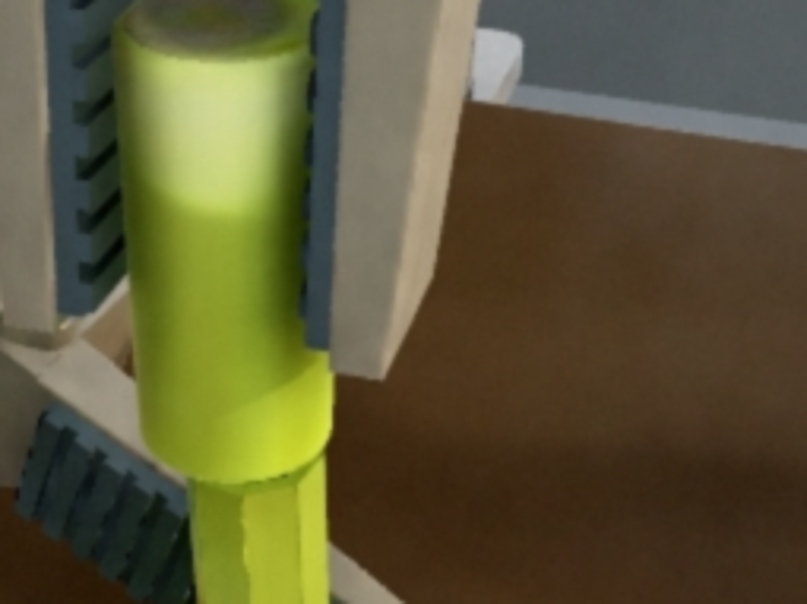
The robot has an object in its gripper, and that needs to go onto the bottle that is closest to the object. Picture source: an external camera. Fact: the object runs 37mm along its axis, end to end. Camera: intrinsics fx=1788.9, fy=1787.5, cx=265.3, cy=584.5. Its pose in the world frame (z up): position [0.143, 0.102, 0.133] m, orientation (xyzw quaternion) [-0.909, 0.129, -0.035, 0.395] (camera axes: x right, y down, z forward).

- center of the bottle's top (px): (253, 448)
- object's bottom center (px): (235, 430)
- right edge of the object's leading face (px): (332, 427)
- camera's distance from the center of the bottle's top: 16.2 cm
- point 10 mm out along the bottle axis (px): (248, 358)
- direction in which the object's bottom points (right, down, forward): [0.01, 0.77, 0.64]
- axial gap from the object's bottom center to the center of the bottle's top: 5.2 mm
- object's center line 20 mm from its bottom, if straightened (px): (223, 232)
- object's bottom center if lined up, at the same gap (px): (250, 402)
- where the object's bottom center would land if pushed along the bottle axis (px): (238, 476)
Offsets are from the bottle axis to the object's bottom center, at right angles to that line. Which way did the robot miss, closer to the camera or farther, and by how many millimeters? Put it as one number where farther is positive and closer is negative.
-3.8 mm
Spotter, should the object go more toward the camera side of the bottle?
No
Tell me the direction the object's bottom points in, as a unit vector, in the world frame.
[-0.05, -0.06, -1.00]
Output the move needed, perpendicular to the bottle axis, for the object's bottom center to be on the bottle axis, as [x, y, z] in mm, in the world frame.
[2.2, 3.4, 0.0]
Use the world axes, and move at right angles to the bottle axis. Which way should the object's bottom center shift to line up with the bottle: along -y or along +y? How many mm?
3.4 mm +y
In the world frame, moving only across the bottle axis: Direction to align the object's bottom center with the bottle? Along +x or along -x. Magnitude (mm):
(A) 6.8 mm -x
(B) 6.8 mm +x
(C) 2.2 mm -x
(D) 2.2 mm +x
D
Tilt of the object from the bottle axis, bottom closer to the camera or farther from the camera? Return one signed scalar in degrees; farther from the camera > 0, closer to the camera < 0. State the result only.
-4
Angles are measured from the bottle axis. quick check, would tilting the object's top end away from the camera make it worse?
yes
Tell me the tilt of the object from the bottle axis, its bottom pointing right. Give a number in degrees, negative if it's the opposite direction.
-2
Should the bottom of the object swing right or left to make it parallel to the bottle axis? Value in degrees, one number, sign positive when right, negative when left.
2
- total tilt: 4 degrees
